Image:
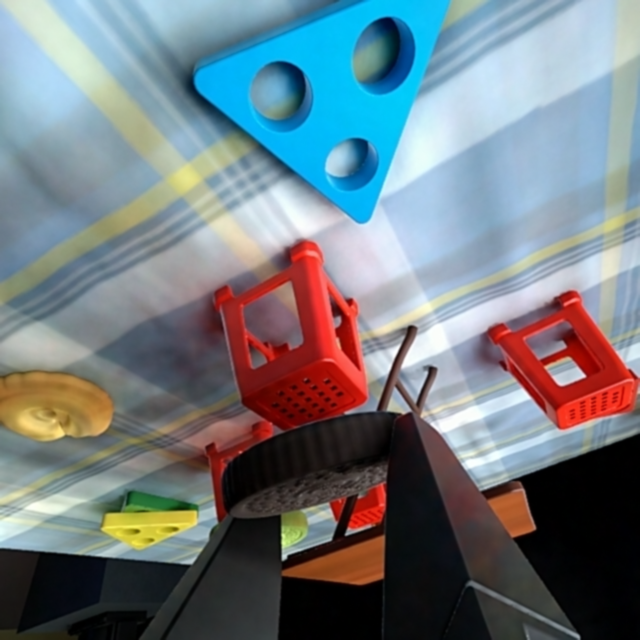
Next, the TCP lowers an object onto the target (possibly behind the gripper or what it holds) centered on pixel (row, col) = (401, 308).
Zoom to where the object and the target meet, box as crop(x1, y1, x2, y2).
crop(200, 260, 500, 560)
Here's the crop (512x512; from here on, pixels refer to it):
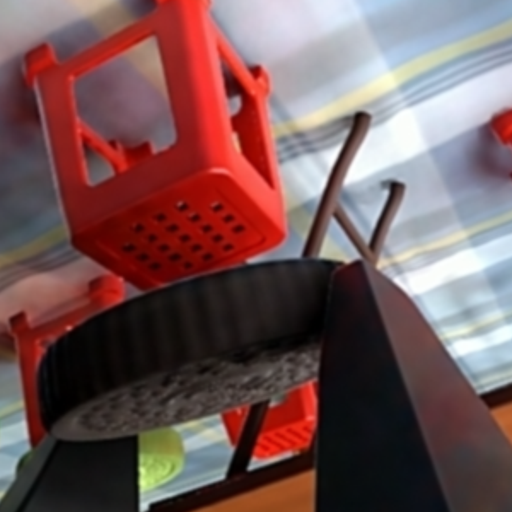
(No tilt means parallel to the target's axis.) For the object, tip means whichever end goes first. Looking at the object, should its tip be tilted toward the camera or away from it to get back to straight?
away
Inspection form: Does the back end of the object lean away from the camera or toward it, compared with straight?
The back end leans 9.8° away from the camera.
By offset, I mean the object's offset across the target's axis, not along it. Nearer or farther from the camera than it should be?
nearer
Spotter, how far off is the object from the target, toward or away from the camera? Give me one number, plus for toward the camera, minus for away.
+6 mm
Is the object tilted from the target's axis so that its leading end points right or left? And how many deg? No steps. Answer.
3.4 degrees left
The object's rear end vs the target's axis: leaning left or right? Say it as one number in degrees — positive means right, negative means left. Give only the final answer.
3.4
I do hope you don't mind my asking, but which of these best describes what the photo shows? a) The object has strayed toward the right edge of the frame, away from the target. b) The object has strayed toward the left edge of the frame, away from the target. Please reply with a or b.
a
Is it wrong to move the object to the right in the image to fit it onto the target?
Yes
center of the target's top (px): (184, 241)
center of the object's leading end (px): (205, 325)
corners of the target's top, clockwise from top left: (56, 241), (223, 161), (296, 241), (154, 302)
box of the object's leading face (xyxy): [36, 252, 363, 380]
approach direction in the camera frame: [-0.18, -0.71, 0.68]
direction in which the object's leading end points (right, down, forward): [-0.25, -0.80, 0.54]
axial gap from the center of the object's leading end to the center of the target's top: 17 mm
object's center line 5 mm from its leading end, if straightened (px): (212, 361)
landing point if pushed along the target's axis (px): (185, 220)
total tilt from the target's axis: 10.3 degrees
